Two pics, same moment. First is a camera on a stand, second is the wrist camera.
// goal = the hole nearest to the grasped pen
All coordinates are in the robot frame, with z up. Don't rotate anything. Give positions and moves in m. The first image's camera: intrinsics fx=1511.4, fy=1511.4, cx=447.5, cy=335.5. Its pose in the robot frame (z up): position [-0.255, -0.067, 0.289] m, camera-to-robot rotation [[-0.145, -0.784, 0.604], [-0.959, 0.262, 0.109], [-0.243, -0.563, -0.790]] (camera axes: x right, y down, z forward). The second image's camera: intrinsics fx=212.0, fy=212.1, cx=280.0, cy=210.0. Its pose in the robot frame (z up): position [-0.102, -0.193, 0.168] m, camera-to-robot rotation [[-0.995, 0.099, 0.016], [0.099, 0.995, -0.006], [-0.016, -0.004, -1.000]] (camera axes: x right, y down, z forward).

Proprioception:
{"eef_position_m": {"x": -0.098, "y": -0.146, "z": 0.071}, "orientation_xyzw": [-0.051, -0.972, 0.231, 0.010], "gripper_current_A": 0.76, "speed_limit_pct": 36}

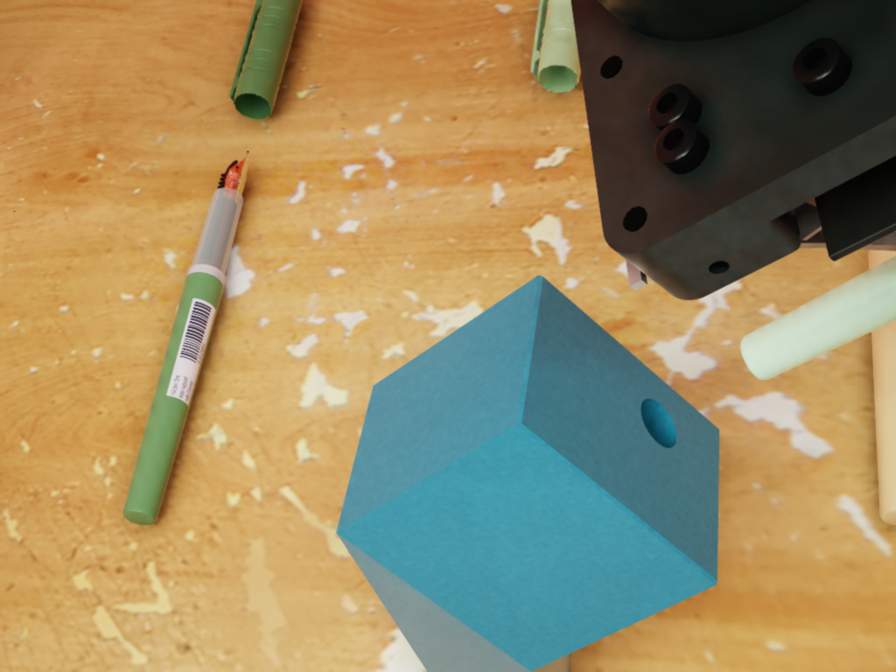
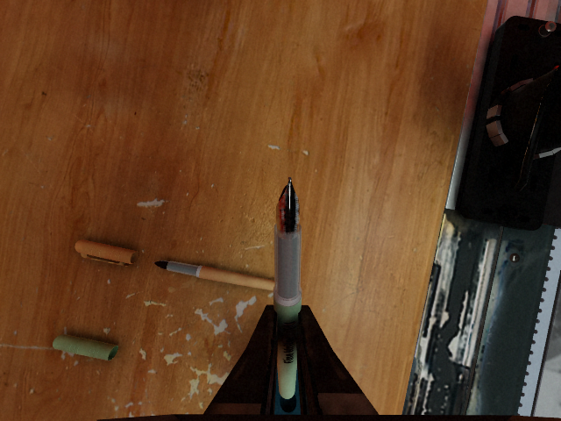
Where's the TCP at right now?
{"x": -0.098, "y": -0.146, "z": 0.071}
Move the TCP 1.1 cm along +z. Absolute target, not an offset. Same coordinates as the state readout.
{"x": -0.098, "y": -0.146, "z": 0.082}
